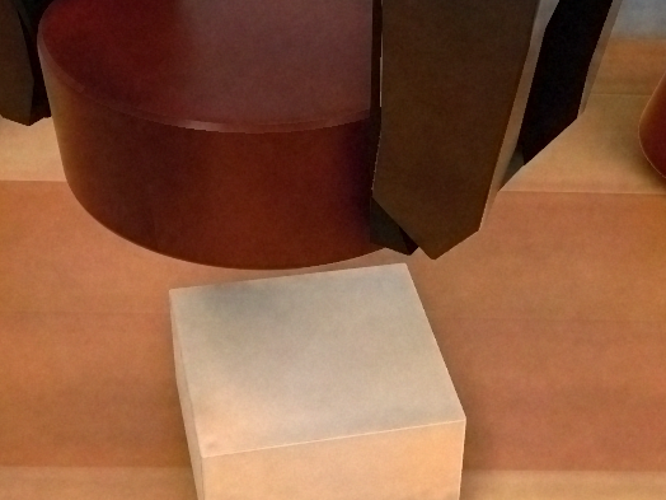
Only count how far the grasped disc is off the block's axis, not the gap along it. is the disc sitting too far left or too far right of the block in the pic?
too far left
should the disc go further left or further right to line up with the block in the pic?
further right
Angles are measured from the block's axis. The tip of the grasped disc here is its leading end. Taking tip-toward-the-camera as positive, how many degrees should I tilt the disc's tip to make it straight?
-2 degrees
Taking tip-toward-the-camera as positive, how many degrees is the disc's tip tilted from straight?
2 degrees
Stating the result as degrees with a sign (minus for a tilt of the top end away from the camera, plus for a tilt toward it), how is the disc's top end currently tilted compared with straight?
-2°
